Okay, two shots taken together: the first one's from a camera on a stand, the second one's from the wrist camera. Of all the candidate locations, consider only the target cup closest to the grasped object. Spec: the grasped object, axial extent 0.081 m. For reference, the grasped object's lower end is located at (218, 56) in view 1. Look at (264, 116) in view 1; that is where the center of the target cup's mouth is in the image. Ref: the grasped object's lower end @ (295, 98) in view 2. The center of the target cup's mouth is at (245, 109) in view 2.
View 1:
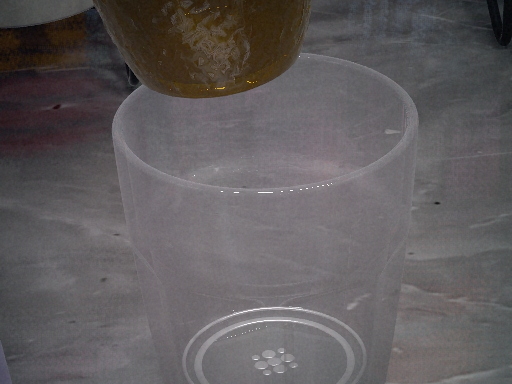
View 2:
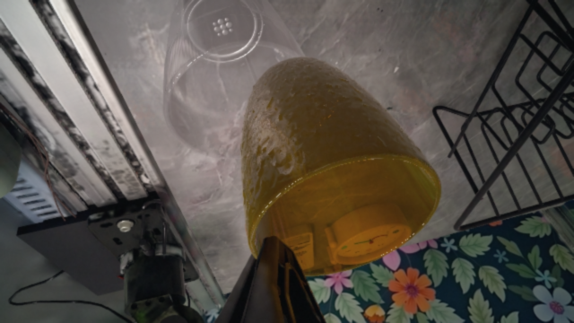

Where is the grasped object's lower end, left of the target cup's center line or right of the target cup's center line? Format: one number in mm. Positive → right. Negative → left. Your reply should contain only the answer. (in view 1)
-12.2
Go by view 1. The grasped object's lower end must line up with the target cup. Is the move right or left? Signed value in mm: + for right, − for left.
+12.2
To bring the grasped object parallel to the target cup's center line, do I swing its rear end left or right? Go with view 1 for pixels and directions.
Right
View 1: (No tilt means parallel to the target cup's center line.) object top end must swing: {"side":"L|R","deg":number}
{"side":"R","deg":6}
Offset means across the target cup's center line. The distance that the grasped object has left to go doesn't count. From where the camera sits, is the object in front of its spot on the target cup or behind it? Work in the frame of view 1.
behind
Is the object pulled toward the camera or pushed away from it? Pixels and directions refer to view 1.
pushed
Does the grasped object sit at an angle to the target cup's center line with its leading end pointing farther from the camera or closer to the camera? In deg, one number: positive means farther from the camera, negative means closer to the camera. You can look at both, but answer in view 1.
+3
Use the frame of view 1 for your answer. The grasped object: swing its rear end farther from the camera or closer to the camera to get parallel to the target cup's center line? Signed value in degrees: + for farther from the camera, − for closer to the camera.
+3
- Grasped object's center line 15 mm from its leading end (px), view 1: (210, 9)
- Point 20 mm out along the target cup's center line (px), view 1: (262, 50)
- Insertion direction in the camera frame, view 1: [0.04, 0.87, 0.50]
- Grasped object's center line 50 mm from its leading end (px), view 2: (323, 166)
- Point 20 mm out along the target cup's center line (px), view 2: (252, 136)
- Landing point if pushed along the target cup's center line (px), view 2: (292, 89)
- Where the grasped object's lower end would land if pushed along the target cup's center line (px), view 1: (219, 78)
